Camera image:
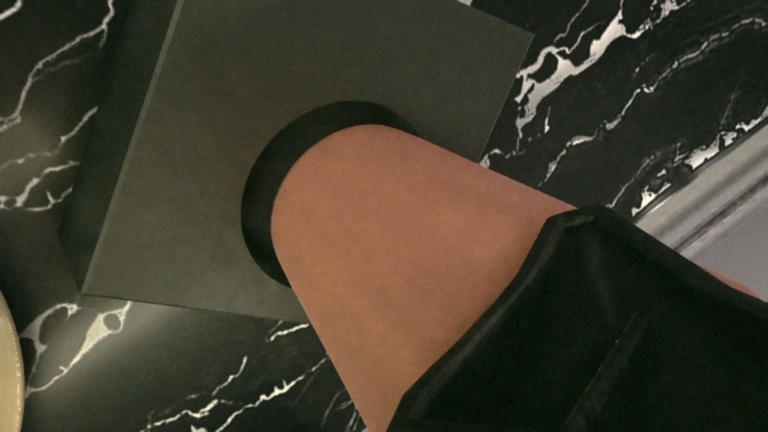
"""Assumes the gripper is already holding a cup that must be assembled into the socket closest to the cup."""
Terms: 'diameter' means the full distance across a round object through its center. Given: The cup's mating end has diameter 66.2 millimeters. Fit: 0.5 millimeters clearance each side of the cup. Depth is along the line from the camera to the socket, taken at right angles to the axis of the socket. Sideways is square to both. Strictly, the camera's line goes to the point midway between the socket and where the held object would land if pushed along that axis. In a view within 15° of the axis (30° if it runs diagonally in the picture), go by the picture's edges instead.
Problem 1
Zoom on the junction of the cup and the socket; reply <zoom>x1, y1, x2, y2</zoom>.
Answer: <zoom>160, 50, 520, 410</zoom>
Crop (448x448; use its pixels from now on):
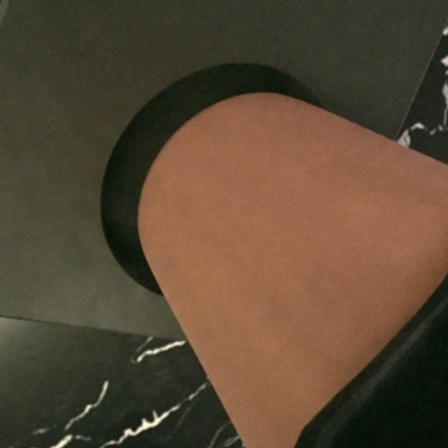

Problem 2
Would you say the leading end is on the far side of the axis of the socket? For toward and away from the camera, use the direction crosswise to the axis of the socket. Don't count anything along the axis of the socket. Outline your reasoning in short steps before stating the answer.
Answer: Leading end at (244, 199), socket at (224, 187)
Gap along the axis ≈ 0.7 mm
Pushed straight in, it lands at (242, 198)
Its miss has a component of 21.4 px away from the camera
Scale that way ≈ 3.1 px/mm
Offset = 21.4 / 3.1 = 6.9 mm
=> yes
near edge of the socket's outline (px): (140, 109)
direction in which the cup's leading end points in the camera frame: [-0.46, -0.42, 0.78]
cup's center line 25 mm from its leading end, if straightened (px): (288, 241)
